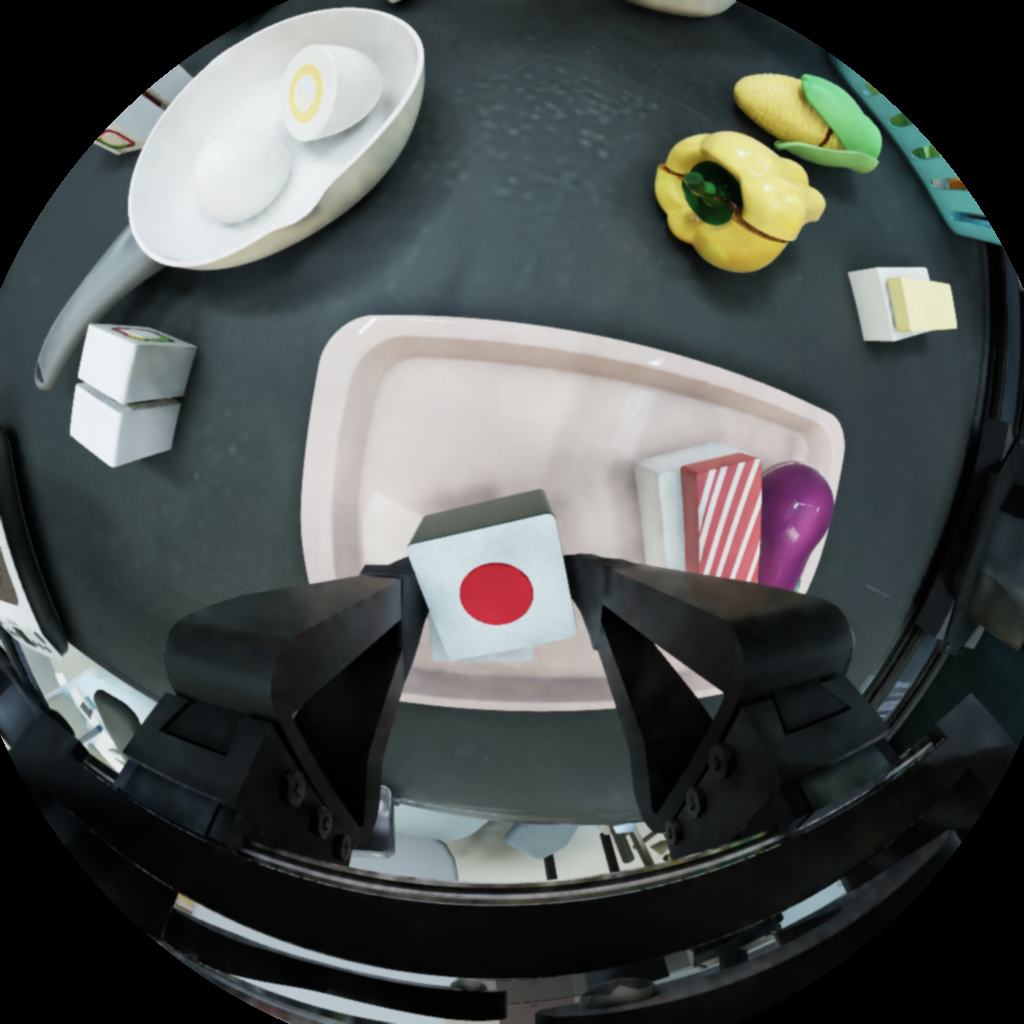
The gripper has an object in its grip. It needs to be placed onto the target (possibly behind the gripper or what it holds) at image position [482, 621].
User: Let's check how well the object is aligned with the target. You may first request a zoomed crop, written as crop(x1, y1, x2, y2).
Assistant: crop(340, 410, 700, 770)
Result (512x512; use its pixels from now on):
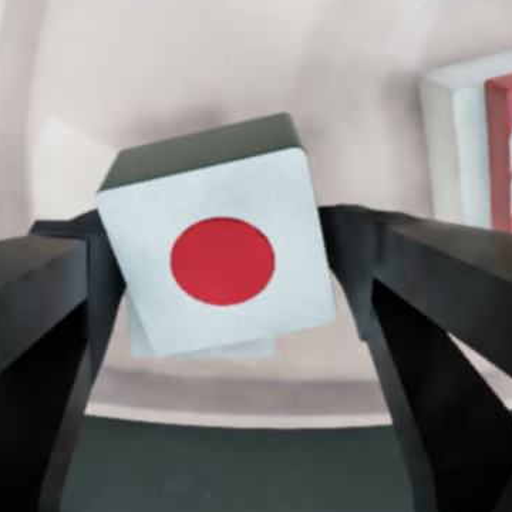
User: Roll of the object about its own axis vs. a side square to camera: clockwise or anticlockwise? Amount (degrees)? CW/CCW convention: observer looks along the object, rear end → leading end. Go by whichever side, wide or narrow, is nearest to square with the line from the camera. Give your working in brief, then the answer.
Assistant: Across its leading end, its midline runs from (141, 228) to (308, 191)
Square to the camera, that would run from (137, 208) to (309, 211)
So it's rolled about 15° anticlockwise
Final answer: Anticlockwise, 15°
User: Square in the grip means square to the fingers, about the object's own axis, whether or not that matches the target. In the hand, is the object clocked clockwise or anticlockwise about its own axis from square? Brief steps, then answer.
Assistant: Across its leading end, its midline runs from (141, 228) to (308, 191)
Square in the fingers, that would run from (137, 211) to (309, 209)
So it's rolled about 13° anticlockwise
Final answer: Anticlockwise
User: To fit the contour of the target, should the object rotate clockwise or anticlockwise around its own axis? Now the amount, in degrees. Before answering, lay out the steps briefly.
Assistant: Across its leading end, its midline runs from (141, 228) to (308, 191)
Matched to the target, that would run from (137, 208) to (309, 212)
So it's rolled about 16° anticlockwise
Final answer: Clockwise, 16°
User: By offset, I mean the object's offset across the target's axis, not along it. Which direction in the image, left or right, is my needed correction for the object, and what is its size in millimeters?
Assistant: Left, 5.6 mm
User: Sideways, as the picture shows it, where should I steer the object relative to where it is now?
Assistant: Further left
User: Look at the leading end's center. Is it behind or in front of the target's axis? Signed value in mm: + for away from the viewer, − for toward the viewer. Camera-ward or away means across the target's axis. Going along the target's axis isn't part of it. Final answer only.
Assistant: -24.3
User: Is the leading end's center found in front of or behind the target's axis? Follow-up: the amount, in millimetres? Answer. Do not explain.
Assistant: In front, 24.3 mm
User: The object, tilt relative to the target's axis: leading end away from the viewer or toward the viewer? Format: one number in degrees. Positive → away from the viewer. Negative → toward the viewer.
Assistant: -1
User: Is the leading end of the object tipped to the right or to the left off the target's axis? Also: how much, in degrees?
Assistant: Right, 3°
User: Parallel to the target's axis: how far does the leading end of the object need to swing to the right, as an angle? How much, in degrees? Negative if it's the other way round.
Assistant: -3
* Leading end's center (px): (223, 210)
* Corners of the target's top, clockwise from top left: (119, 228), (287, 229), (275, 358), (129, 358)
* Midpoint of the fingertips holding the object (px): (224, 216)
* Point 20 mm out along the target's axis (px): (204, 354)
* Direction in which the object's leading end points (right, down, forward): [-0.03, -0.33, 0.94]
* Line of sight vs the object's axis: 26°
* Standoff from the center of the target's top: 2.8 mm
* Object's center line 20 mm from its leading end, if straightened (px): (228, 258)
